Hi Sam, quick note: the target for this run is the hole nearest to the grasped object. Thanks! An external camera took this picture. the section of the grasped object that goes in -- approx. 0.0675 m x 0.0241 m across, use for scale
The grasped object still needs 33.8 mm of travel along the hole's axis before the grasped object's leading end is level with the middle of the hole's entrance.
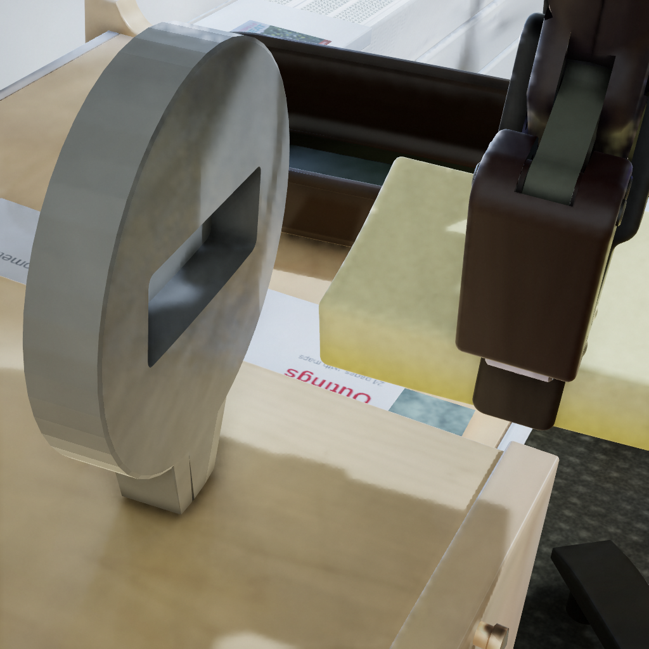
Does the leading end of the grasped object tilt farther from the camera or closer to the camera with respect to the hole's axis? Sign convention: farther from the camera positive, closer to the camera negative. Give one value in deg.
1
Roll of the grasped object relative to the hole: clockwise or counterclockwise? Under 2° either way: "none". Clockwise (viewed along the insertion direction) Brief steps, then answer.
Across its leading end, its midline runs from (356, 284) to (357, 223)
Matched to the hole, that would run from (353, 289) to (360, 218)
So it's rolled about 13° counterclockwise
Answer: counterclockwise
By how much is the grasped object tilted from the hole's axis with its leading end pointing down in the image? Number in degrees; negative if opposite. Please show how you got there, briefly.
Leading end at (357, 254)
50 mm back along its center line: (532, 296)
If it were straight, that would be at (531, 298)
The difference has a component of 2.6 px up in the image
At about 3.71 px/mm, that's 2.6 / 3.71 = 0.7 mm
Its tail end leans asin(0.7 / 50) = 1° that way, so its leading end points down in the image
Answer: 1
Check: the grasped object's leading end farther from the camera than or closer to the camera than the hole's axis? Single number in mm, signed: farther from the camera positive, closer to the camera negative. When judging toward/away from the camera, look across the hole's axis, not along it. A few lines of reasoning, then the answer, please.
Leading end at (357, 254), hole at (208, 262)
Gap along the axis ≈ 33.8 mm
Pushed straight in, it lands at (245, 226)
Its miss has a component of 27.6 px farther from the camera
Scale that way ≈ 1.2 px/mm
Offset = 27.6 / 1.2 = 23.0 mm
Answer: 23.0
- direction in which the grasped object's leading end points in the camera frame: [-0.94, -0.24, 0.26]
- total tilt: 1°
